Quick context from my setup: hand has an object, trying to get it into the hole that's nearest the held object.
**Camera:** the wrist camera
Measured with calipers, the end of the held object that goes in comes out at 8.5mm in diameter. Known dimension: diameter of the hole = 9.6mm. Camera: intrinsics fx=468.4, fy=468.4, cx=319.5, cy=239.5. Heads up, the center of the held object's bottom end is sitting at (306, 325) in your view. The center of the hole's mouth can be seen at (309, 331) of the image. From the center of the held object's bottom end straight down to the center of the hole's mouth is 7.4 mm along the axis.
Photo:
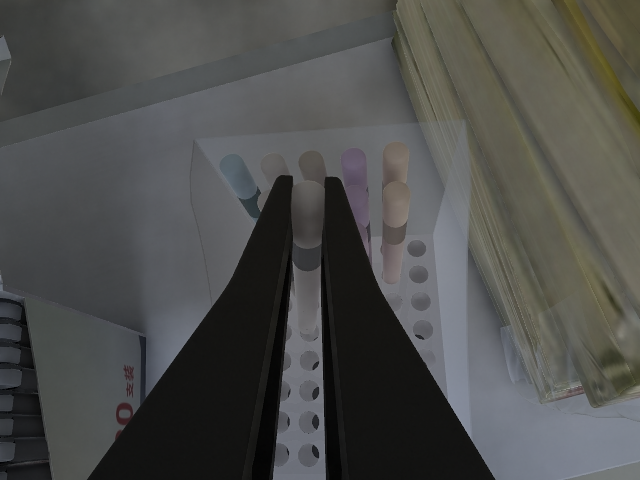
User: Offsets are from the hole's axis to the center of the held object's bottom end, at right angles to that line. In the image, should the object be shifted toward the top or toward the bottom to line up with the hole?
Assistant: Toward the bottom
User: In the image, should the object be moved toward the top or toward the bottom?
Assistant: Bottom
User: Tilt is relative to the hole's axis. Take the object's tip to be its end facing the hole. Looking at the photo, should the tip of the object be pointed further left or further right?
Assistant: It should be pointed further right.
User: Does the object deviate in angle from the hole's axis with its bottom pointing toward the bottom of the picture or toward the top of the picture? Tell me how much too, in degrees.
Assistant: down, 1 degree
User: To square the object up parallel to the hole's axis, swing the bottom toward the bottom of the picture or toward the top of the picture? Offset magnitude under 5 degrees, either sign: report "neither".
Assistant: neither
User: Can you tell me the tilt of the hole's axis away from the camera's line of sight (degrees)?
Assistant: 13 degrees
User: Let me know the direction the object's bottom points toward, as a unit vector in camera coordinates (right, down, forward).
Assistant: [-0.03, 0.37, 0.93]
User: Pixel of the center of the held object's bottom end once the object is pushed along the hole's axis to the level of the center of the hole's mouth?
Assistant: (309, 328)
